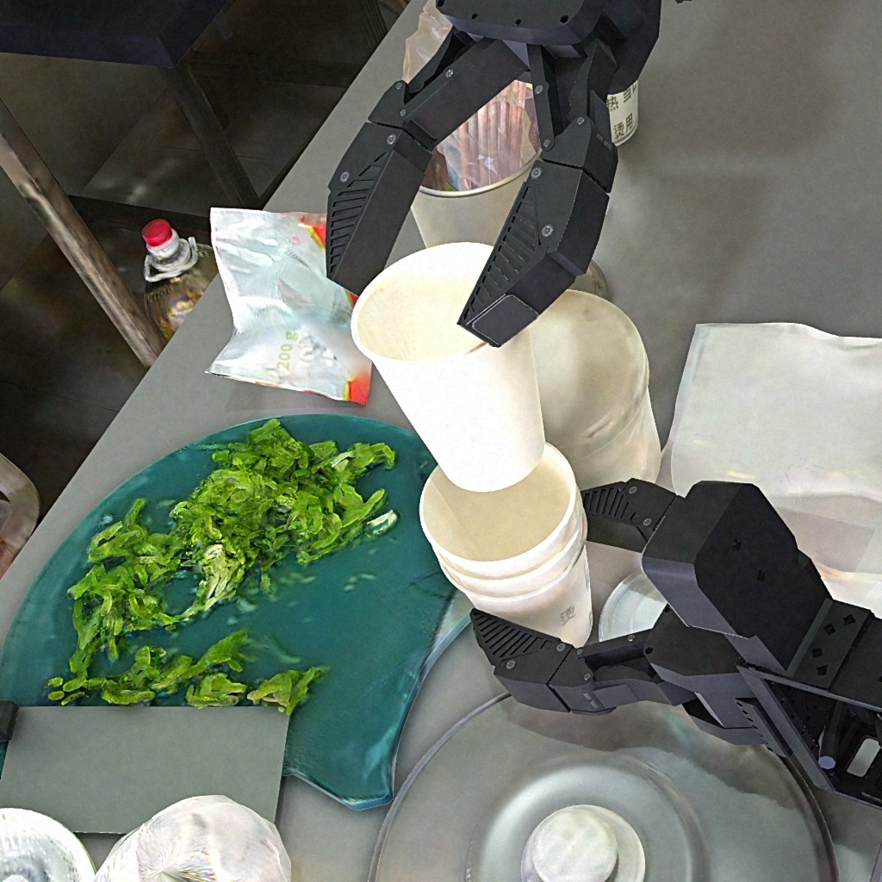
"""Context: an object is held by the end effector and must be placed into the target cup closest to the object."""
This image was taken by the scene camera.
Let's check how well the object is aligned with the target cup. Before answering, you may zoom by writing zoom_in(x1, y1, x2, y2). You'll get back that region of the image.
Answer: zoom_in(280, 170, 770, 660)
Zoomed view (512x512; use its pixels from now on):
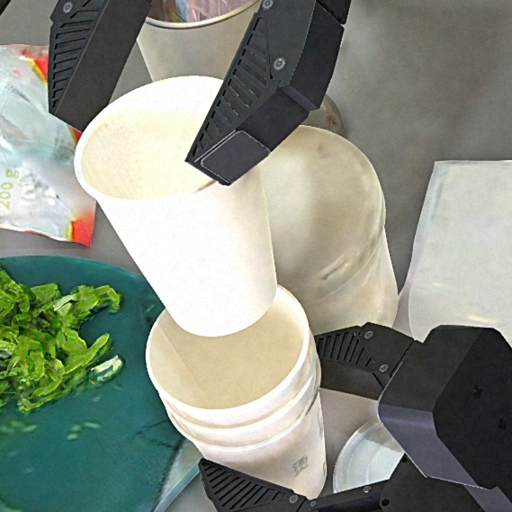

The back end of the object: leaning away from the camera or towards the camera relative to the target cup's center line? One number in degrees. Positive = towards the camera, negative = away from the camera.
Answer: -6

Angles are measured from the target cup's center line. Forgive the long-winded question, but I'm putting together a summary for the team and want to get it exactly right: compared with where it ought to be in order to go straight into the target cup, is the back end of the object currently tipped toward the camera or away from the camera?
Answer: Away
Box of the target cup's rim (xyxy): [150, 277, 303, 409]
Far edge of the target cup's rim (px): (202, 284)

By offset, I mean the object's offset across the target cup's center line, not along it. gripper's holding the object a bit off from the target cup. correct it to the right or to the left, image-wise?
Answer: to the left

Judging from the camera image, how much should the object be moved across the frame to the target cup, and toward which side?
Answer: 7 mm toward the left
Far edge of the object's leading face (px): (208, 259)
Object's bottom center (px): (223, 294)
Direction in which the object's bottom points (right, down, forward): [0.28, 0.67, 0.69]

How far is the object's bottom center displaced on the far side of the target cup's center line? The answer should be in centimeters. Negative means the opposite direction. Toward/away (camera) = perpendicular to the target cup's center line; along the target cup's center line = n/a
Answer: 1.2

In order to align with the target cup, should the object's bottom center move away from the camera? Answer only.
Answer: No
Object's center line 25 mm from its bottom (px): (209, 258)
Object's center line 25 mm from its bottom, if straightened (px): (210, 262)
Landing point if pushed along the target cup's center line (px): (232, 316)
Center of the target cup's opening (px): (226, 341)
